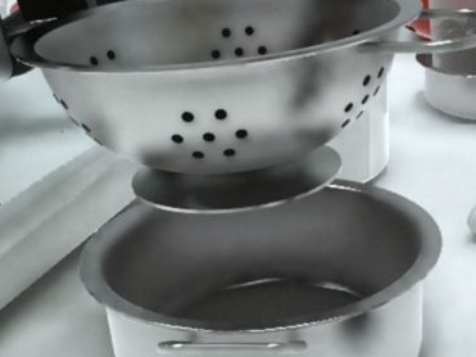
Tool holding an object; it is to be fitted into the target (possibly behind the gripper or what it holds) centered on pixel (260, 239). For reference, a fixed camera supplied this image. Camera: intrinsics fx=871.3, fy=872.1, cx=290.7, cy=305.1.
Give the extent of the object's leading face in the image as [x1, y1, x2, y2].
[132, 138, 341, 213]

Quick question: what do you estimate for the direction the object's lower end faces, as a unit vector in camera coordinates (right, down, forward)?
[0.08, 0.88, 0.48]

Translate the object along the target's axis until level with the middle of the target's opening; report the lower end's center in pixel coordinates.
(243, 240)

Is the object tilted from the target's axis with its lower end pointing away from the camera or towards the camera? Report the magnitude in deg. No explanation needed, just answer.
towards, 1°

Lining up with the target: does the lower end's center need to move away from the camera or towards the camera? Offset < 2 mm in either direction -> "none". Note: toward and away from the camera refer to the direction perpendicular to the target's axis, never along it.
none

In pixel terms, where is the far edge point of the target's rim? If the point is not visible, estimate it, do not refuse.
(254, 182)

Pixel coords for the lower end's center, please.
(237, 172)

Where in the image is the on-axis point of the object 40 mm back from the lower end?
(218, 18)
